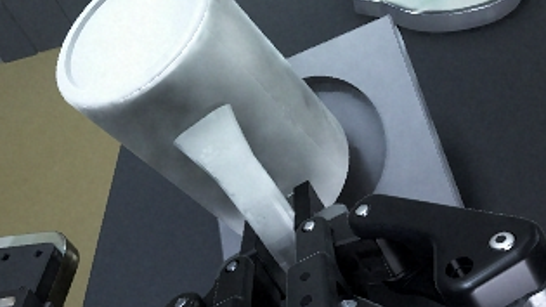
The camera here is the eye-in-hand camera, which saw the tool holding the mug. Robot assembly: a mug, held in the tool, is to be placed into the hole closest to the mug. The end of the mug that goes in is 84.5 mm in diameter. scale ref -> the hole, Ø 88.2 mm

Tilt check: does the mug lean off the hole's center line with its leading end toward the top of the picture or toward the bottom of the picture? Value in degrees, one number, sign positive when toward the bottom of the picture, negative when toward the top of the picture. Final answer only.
12
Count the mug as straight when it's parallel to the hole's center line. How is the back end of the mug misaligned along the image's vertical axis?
Tilted up
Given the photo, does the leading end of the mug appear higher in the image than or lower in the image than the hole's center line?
lower
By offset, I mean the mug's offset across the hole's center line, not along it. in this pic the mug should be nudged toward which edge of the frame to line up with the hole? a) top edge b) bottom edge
a
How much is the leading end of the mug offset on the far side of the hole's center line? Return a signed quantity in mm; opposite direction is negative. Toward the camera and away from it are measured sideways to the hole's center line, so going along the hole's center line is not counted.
8.8
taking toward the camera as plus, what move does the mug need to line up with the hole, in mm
+8.8 mm
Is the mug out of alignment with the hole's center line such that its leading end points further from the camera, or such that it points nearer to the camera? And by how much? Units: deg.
6° nearer
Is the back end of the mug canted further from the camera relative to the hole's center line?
yes
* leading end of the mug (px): (277, 165)
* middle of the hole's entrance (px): (309, 148)
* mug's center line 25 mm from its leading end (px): (256, 145)
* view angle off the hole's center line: 26°
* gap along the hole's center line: 10.5 mm
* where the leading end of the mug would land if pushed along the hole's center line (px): (285, 168)
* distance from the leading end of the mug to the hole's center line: 18.5 mm
